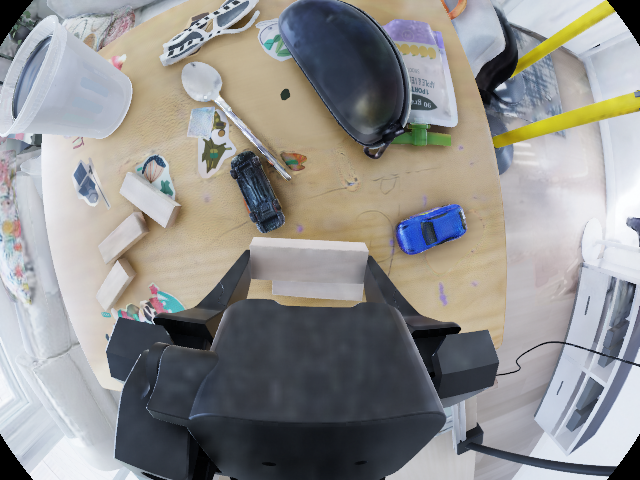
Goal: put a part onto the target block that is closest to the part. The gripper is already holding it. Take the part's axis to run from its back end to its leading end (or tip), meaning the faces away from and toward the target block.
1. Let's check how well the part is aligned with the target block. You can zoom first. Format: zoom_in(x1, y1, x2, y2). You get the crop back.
zoom_in(180, 150, 380, 350)
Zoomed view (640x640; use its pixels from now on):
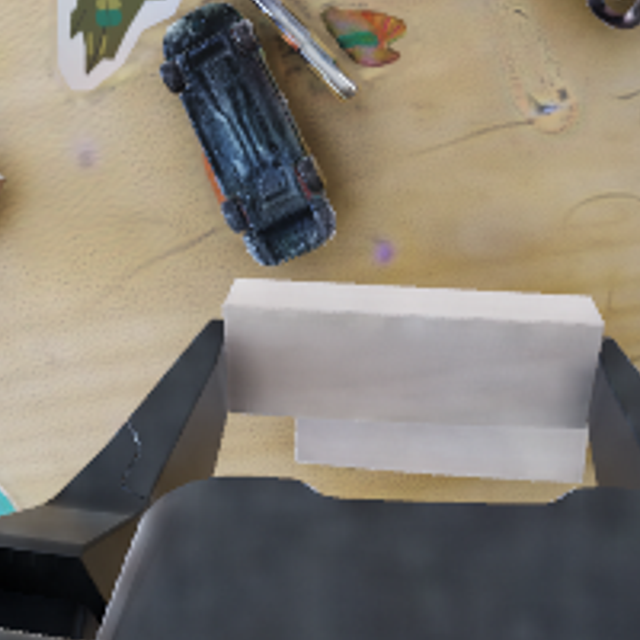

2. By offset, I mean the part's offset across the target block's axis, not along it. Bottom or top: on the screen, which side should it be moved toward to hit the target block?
bottom

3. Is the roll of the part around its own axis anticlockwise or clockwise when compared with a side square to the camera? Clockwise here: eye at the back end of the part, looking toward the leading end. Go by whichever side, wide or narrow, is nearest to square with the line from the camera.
Clockwise

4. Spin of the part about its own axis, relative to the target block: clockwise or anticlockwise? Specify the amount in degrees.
0°

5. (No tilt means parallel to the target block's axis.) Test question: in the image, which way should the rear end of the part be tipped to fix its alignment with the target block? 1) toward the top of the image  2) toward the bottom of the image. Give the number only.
1

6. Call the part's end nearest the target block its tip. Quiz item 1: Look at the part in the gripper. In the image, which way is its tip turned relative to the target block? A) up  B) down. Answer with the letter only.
A

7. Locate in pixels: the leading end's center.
(411, 339)

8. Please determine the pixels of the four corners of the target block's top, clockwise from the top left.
(296, 371), (595, 393), (583, 485), (293, 464)

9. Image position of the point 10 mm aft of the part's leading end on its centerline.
(411, 361)

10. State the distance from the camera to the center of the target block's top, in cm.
21.0 cm

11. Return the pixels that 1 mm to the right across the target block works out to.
3.9

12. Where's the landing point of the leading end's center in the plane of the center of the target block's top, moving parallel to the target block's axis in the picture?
(417, 318)

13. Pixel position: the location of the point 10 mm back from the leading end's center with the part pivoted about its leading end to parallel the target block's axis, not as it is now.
(408, 349)

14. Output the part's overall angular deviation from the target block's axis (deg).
15
